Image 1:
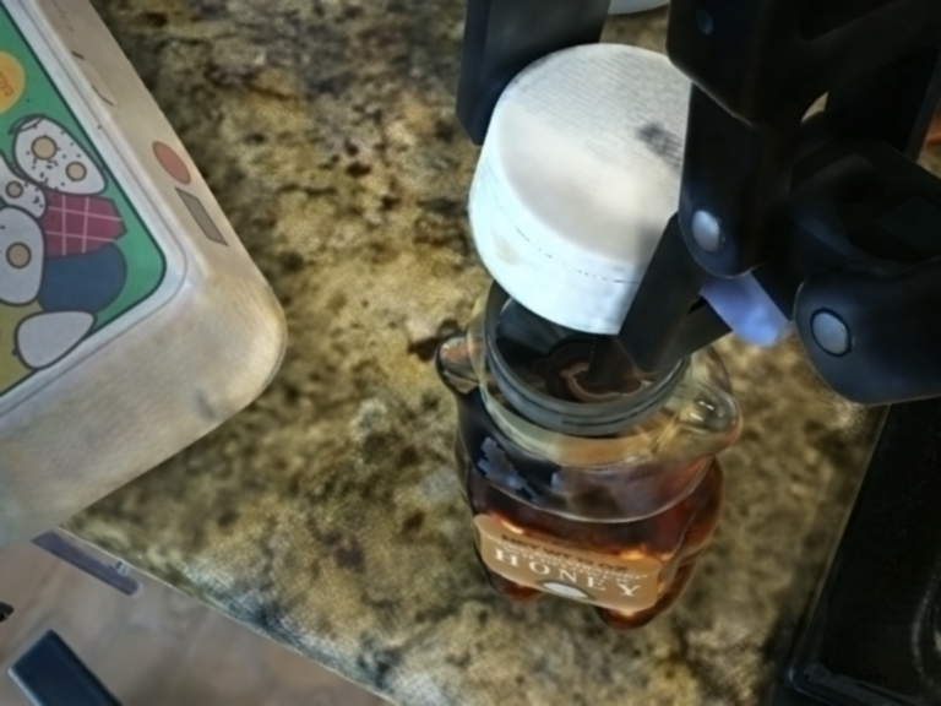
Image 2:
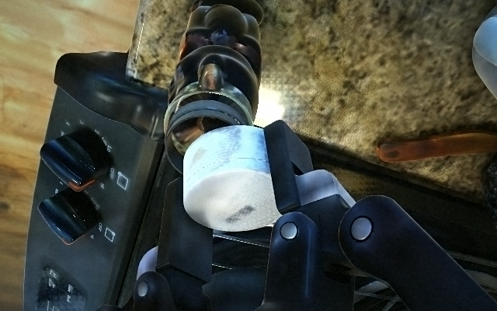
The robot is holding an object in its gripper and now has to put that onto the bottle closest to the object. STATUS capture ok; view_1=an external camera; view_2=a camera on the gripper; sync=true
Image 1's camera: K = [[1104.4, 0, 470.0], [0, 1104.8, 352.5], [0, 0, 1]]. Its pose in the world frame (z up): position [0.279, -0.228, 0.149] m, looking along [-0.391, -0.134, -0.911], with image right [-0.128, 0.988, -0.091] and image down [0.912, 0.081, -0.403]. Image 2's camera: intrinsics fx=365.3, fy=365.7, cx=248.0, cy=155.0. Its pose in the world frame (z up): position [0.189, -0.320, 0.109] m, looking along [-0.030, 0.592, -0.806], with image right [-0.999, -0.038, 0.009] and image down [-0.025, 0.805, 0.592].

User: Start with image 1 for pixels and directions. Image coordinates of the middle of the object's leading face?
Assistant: (596, 220)
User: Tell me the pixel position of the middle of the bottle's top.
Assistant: (588, 312)
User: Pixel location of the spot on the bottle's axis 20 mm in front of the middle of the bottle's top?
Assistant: (589, 251)
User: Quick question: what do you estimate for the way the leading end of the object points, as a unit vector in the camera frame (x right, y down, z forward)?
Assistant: [-0.13, 0.44, 0.89]
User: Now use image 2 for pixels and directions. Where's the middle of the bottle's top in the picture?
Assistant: (206, 150)
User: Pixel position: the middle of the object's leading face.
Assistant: (237, 162)
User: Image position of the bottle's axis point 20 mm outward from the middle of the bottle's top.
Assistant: (201, 183)
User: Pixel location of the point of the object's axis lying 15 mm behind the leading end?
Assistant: (239, 194)
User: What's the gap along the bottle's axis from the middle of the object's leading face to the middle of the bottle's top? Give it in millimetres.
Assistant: 7.6 mm
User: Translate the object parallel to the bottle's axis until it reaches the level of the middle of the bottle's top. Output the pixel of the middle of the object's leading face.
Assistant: (237, 151)
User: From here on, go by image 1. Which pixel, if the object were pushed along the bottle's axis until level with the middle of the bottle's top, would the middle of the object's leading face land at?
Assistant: (595, 243)
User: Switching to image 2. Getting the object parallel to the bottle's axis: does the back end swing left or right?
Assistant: left
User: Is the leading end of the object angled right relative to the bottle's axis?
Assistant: no
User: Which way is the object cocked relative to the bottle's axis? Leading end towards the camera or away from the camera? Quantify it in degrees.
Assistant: towards, 12°
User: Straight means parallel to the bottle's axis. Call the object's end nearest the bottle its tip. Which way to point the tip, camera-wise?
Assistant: Away from the camera.
